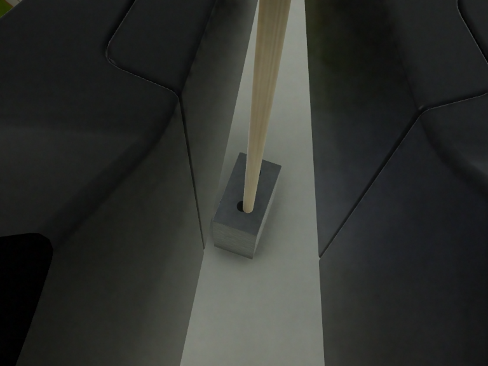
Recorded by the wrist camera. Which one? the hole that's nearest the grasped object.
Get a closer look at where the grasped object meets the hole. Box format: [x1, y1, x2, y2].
[200, 150, 300, 250]
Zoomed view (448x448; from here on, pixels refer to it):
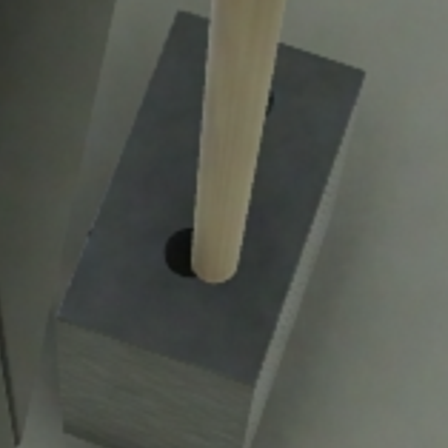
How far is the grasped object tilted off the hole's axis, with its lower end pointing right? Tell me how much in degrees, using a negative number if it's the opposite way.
0
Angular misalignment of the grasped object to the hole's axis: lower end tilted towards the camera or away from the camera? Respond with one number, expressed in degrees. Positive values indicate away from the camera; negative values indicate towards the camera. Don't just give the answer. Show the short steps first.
If it were straight, the grasped object would be seen about 20° from end-on
It's seen about 15° from end-on
Its top leans 20 - 15 = 5° towards the camera, so its lower end points away from the camera
Answer: 5
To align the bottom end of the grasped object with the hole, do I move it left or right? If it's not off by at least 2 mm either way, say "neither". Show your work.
Lower end at (214, 262), hole at (190, 252)
Gap along the axis ≈ 9.1 mm
Pushed straight in, it lands at (210, 290)
Its miss has a component of 24.4 px right
Scale that way ≈ 8.98 px/mm
Offset = 24.4 / 8.98 = 2.7 mm
Answer: left
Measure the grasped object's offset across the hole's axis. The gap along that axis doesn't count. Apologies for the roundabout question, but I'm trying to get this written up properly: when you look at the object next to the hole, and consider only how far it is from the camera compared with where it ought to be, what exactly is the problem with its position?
It's too close to the camera
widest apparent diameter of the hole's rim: 53 px
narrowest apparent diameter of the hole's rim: 49 px
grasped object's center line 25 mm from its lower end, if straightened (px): (225, 172)
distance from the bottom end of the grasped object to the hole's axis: 5.0 mm
